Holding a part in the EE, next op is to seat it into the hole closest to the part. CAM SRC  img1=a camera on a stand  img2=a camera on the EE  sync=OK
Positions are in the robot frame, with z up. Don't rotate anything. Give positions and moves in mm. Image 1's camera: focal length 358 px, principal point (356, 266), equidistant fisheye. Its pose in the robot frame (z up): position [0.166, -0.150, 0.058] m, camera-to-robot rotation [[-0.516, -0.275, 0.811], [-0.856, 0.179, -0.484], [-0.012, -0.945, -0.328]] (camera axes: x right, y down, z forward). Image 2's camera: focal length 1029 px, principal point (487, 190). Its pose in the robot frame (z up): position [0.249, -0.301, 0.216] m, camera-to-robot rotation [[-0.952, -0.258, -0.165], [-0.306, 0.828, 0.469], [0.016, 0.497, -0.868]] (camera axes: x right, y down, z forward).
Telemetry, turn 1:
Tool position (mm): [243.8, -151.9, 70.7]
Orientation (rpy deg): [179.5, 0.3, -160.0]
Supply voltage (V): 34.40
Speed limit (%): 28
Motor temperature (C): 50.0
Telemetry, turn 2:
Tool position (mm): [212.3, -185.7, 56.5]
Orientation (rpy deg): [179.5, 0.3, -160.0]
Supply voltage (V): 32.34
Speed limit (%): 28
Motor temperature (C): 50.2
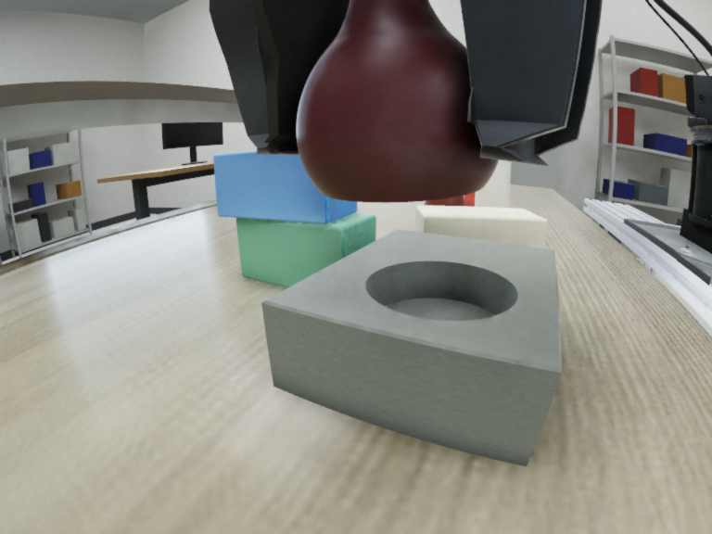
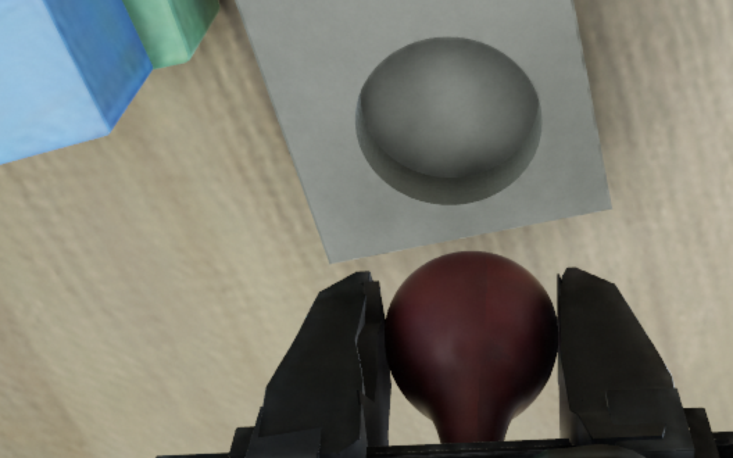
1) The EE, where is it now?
[212.3, -185.7, 56.5]
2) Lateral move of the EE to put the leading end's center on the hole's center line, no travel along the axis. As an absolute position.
[224.3, -208.8, 56.5]
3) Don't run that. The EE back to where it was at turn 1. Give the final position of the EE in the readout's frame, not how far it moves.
[243.8, -151.9, 70.7]
